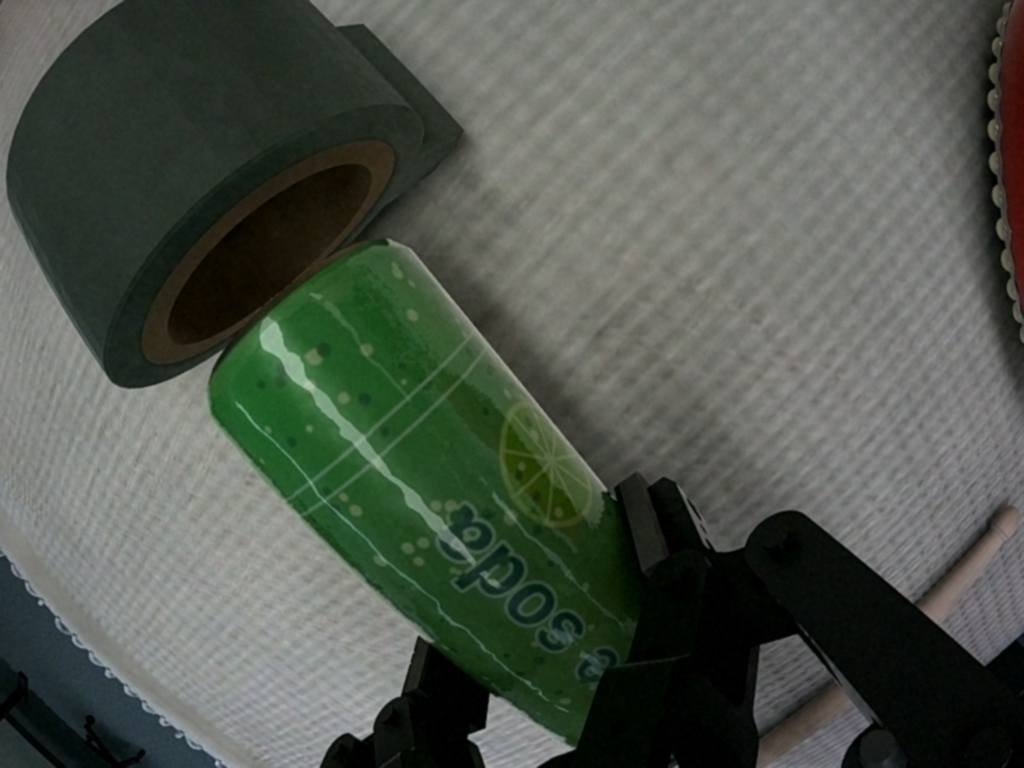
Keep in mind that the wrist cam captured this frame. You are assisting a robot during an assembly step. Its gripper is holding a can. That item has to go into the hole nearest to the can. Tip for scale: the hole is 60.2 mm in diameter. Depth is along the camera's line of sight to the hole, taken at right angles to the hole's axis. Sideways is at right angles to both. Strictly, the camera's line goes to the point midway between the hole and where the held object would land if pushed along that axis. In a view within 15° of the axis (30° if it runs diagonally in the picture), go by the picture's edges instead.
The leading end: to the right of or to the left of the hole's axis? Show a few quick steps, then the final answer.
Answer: Leading end at [292, 311], hole at [272, 257]
Gap along the axis ≈ 14.6 mm
Pushed straight in, it lands at [252, 262]
Its miss has a component of 18.0 px to the left
Scale that way ≈ 4.42 px/mm
Offset = 18.0 / 4.42 = 4.1 mm
Final answer: left
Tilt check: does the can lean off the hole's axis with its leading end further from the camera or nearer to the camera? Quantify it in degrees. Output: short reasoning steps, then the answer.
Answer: If it were straight, the can would be seen about 78° from end-on
It's seen about 80° from end-on
Its rear end leans 80 - 78 = 2° further from the camera, so its leading end points nearer to the camera
Final answer: nearer, 2°
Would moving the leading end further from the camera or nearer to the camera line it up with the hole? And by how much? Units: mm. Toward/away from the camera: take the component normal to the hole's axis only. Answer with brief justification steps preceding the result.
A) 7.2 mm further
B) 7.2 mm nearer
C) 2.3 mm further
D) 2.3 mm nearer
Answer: Leading end at [292, 311], hole at [272, 257]
Gap along the axis ≈ 14.6 mm
Pushed straight in, it lands at [252, 262]
Its miss has a component of 9.5 px nearer to the camera
Scale that way ≈ 1.32 px/mm
Offset = 9.5 / 1.32 = 7.2 mm
Final answer: A
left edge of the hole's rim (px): [178, 344]
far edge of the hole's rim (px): [290, 282]
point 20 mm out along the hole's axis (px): [324, 321]
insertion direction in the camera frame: [-0.64, -0.75, -0.18]
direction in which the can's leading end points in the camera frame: [-0.62, -0.76, -0.20]
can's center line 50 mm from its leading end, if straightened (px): [443, 482]
